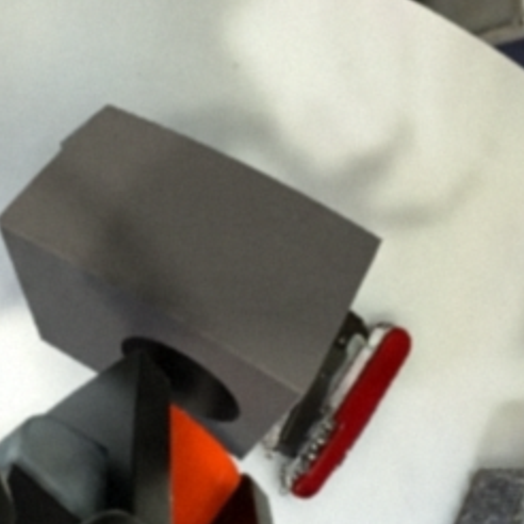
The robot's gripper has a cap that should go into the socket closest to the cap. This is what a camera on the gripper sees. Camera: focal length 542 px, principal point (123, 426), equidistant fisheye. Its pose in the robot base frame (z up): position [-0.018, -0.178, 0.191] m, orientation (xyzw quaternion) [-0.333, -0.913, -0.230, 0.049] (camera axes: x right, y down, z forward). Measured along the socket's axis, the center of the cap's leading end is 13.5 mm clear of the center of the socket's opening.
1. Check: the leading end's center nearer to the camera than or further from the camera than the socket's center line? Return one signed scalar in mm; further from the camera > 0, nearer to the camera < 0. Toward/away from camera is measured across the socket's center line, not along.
-13.1
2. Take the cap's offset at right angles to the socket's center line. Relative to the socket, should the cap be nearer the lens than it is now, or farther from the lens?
Farther
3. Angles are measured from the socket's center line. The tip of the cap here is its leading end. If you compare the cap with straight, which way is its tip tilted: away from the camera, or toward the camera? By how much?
Away from the camera, 2 degrees
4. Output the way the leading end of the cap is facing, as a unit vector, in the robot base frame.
[-0.93, -0.04, -0.36]
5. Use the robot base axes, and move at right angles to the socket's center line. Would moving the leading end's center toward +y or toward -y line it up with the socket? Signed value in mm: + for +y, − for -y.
3.1
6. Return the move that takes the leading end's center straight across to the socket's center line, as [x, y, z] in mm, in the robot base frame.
[4.7, 3.1, -12.8]
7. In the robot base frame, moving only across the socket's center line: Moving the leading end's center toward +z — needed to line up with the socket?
no
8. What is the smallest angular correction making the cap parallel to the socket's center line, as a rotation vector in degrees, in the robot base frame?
[-2, -1, 5]
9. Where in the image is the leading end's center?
(175, 436)
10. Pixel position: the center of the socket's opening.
(179, 381)
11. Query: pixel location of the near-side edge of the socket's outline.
(191, 358)
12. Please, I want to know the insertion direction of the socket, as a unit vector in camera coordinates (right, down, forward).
[0.54, -0.81, 0.21]
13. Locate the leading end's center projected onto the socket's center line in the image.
(143, 436)
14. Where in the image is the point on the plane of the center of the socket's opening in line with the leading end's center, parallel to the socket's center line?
(214, 375)
